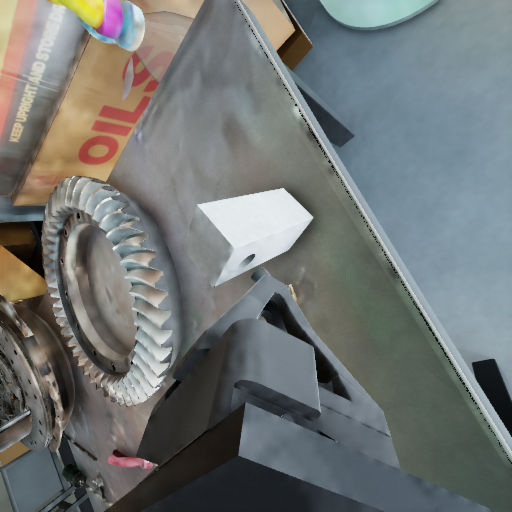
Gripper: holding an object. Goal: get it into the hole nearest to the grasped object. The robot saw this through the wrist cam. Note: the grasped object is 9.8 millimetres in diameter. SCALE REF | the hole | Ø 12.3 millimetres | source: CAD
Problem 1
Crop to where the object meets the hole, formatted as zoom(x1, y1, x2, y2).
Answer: zoom(210, 220, 310, 320)
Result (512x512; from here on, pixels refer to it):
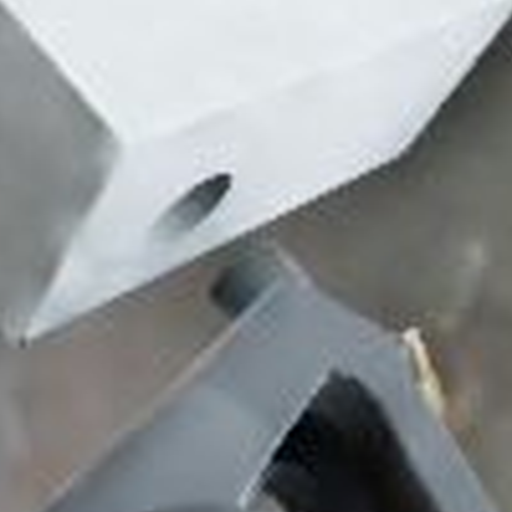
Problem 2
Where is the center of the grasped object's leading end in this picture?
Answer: (239, 267)
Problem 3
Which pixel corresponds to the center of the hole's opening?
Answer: (188, 212)
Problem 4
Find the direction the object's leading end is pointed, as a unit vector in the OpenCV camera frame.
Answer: [-0.64, -0.71, 0.30]
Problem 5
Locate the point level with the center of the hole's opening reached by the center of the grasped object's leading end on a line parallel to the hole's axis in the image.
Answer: (207, 229)
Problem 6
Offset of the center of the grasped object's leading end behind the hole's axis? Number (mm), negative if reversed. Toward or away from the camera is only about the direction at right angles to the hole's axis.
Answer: 9.9
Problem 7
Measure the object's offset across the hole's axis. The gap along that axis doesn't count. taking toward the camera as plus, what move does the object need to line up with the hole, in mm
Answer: +9.9 mm
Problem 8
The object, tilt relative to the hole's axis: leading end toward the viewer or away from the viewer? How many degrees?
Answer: away, 1°
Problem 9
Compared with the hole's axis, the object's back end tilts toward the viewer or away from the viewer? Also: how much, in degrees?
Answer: toward, 1°
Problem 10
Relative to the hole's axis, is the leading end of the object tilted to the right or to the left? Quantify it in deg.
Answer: left, 1°
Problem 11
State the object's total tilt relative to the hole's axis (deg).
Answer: 1°
